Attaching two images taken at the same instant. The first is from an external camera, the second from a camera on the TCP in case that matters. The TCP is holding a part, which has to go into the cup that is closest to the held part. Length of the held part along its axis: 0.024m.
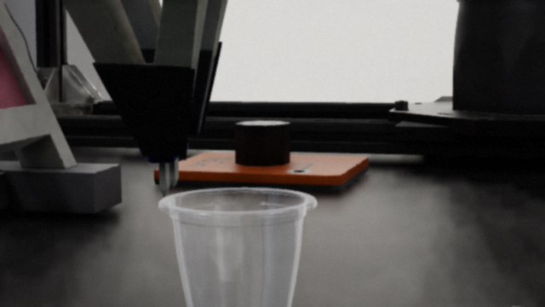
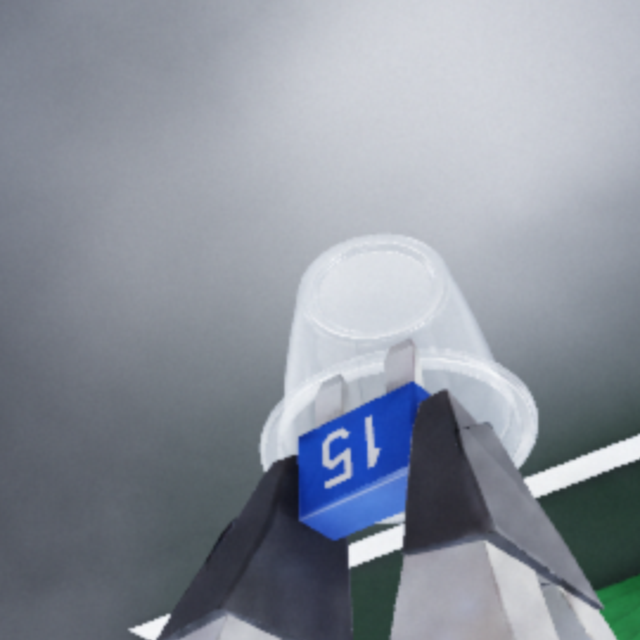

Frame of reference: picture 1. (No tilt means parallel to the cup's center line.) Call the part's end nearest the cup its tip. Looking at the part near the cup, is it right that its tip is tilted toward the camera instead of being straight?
No

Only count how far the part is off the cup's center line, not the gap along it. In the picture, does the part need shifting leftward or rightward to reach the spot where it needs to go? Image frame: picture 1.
It needs shifting rightward.

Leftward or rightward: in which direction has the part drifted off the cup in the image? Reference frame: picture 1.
Leftward

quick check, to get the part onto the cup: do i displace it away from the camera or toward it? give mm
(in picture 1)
toward the camera, 13 mm

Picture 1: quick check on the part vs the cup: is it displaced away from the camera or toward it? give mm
away from the camera, 13 mm

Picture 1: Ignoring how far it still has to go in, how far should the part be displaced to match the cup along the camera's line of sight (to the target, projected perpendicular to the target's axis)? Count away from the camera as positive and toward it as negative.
-13 mm
